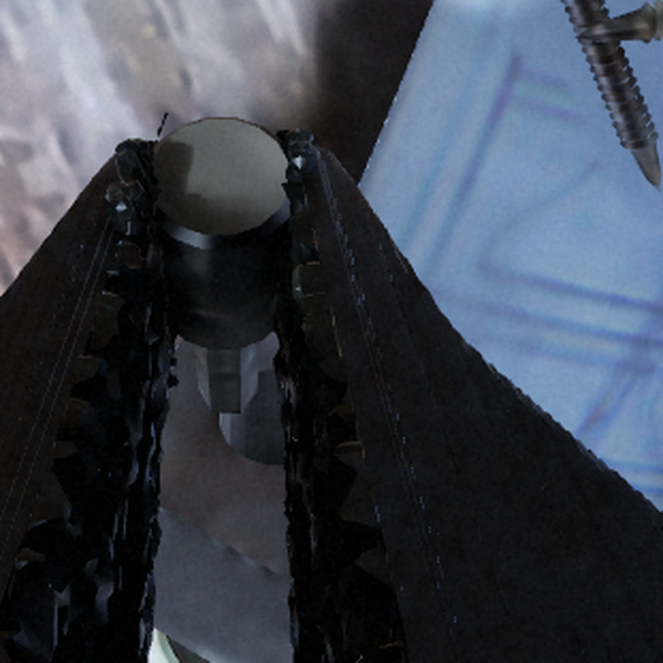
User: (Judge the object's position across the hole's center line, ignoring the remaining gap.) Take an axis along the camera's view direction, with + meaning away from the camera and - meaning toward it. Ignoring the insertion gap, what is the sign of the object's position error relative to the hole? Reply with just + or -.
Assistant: +
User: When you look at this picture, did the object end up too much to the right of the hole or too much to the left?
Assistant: left
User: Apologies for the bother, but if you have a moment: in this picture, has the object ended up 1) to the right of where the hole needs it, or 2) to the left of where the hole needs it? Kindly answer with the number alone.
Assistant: 2
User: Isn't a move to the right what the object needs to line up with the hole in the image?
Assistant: Yes
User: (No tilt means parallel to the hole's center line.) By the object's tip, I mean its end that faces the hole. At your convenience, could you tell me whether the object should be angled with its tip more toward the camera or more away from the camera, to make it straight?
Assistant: Toward
